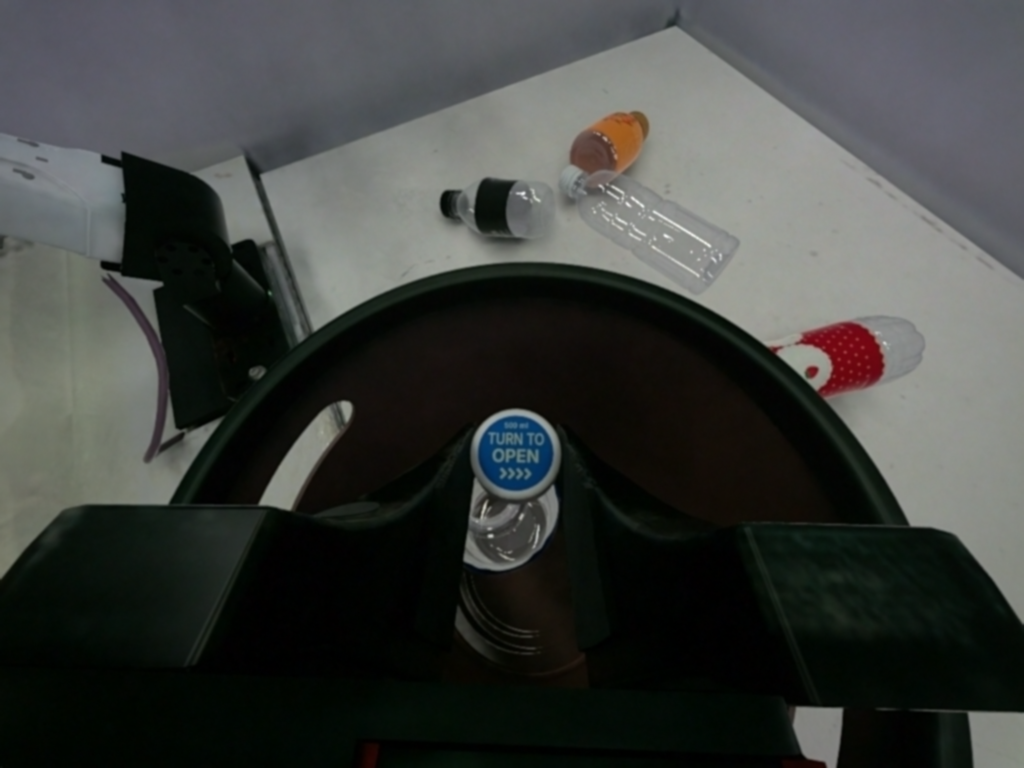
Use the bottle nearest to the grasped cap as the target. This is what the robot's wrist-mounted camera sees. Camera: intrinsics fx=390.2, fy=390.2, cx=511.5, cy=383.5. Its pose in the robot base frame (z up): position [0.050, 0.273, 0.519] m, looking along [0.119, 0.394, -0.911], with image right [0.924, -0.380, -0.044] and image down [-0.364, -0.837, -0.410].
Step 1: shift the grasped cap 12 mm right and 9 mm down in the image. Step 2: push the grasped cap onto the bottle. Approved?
No. That move goes the wrong way. Tilt the grasped cap's back end 3 degrees up in the image, pivoting on its leading end. Move the grasped cap 12 mm left and 9 mm down in the image. Then slide it straight on.

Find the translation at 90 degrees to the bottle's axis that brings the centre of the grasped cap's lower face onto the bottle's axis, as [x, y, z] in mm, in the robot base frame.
[-14.6, -3.6, 0.0]

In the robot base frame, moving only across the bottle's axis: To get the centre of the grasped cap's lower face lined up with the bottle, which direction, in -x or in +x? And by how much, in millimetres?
-x, 15 mm

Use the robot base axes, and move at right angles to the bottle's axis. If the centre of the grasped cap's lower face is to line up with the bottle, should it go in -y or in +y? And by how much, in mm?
-y, 4 mm

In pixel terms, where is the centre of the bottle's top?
(483, 487)

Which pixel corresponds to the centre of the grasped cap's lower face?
(516, 459)

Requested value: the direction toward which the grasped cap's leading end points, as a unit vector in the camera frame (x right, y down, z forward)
[0.03, 0.36, 0.93]

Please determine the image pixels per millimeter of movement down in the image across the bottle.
2.8

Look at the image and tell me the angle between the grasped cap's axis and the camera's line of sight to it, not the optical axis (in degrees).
10 degrees

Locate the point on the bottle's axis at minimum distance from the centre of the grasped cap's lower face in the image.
(482, 485)

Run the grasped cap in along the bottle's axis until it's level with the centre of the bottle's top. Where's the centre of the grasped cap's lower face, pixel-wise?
(516, 462)
